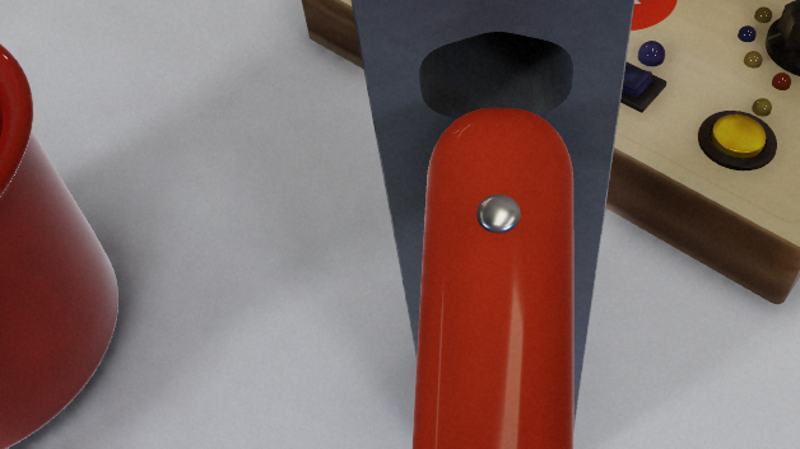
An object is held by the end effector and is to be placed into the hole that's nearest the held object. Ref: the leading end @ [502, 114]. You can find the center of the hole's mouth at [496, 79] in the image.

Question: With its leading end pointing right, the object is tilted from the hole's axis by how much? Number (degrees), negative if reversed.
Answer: +4.8
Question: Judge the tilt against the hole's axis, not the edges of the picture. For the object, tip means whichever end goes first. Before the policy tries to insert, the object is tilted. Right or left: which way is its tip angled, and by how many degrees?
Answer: Right, 4.8 degrees
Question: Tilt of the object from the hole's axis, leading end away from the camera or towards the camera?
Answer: towards
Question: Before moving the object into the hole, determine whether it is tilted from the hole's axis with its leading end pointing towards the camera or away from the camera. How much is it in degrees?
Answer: towards, 9.3 degrees
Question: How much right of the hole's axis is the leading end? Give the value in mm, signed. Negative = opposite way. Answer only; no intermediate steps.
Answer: 0
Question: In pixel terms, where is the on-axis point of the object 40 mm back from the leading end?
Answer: [493, 434]
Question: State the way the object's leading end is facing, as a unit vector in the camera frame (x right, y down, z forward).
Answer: [0.04, -0.87, 0.49]
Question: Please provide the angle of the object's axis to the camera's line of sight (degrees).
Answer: 56.3 degrees
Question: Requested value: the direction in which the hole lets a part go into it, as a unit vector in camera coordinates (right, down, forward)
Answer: [-0.04, -0.77, 0.63]
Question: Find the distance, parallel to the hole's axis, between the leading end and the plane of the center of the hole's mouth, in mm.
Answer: 7 mm
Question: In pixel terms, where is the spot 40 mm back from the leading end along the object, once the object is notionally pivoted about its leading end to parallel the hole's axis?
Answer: [524, 412]
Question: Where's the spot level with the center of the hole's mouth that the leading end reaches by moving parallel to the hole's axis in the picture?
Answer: [499, 77]
